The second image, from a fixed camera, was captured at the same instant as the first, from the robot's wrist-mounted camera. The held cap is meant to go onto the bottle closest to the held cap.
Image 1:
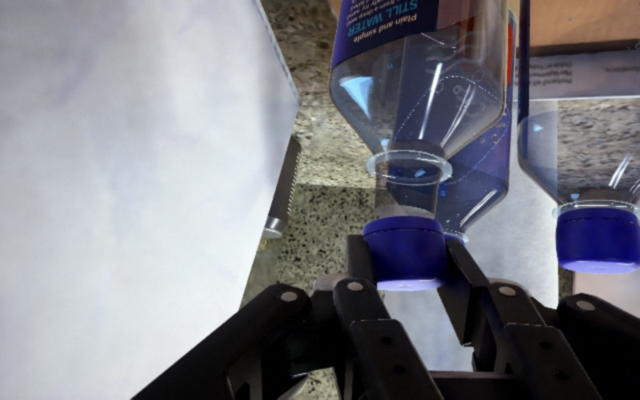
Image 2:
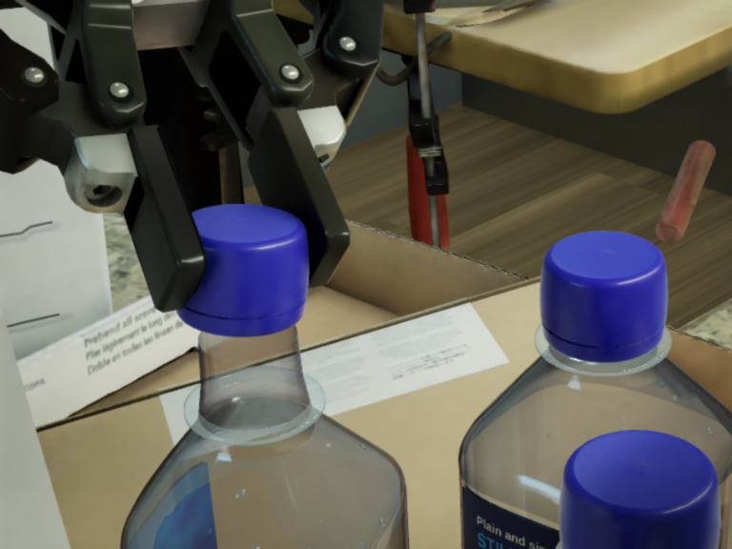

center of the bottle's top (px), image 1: (403, 214)
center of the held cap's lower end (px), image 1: (401, 227)
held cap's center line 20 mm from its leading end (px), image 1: (404, 280)
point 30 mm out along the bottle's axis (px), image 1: (395, 294)
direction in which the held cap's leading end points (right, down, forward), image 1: [0.01, -0.94, 0.33]
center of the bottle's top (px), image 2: (247, 334)
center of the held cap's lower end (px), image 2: (240, 312)
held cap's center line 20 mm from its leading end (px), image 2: (241, 230)
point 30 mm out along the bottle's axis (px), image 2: (235, 216)
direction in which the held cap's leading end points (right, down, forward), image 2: [-0.04, 0.93, 0.37]
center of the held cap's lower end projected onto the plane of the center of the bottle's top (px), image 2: (242, 332)
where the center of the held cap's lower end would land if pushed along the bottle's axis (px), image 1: (402, 213)
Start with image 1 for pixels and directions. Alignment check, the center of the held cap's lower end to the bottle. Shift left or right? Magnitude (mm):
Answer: right, 0.4 mm
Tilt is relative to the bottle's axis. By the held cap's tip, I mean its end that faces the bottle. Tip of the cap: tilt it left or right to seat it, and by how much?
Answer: Right by 8°
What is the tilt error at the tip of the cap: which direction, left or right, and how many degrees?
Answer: Left, 8°
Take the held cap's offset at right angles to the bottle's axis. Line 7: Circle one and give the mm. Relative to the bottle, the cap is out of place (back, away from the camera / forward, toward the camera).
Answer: Forward, toward the camera, 1.5 mm
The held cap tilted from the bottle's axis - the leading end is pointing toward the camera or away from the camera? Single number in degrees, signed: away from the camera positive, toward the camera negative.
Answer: 1
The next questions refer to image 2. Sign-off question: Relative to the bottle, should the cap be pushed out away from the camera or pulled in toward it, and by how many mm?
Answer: In toward the camera, 1.1 mm
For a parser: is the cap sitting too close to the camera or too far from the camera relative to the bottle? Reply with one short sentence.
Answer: It is too far from the camera.
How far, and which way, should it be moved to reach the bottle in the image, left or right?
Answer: 1.1 mm right
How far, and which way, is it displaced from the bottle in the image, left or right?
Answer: 1.1 mm left
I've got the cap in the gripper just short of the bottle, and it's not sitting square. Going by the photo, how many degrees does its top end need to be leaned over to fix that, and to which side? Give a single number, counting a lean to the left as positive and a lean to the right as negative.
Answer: 6°
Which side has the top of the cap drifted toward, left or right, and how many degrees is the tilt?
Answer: Right, 6°
